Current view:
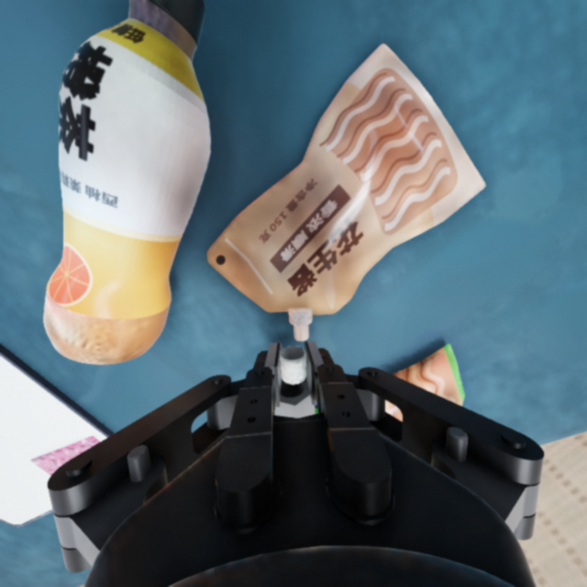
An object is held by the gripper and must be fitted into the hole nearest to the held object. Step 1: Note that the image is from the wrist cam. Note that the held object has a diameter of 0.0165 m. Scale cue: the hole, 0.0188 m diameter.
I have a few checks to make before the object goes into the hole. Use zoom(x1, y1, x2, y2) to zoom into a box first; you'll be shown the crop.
zoom(250, 330, 350, 430)
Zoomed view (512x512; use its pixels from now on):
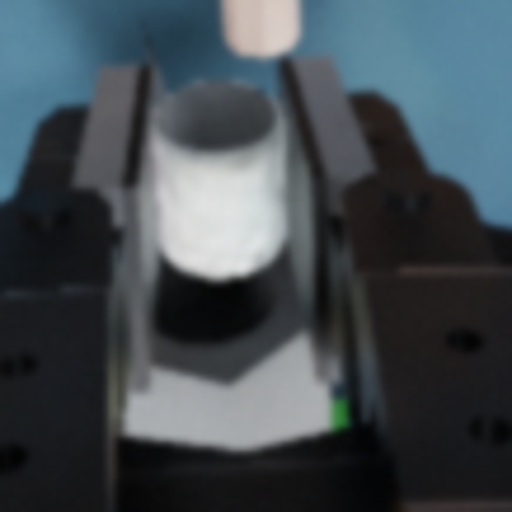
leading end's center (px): [222, 237]
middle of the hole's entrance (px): [206, 287]
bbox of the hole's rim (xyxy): [132, 235, 279, 344]
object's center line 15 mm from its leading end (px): [218, 142]
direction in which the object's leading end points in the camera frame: [0.03, 0.92, 0.40]
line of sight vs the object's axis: 47°

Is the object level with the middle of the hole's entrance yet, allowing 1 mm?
no
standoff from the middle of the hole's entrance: 0.0063 m
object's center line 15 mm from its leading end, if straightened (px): [216, 140]
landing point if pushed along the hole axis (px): [224, 275]

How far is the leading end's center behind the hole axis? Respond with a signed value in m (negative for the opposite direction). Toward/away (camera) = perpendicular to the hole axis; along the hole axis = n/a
0.0017

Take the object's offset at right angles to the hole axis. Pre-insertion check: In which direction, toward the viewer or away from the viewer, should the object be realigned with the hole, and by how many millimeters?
Toward the viewer, 1.7 mm
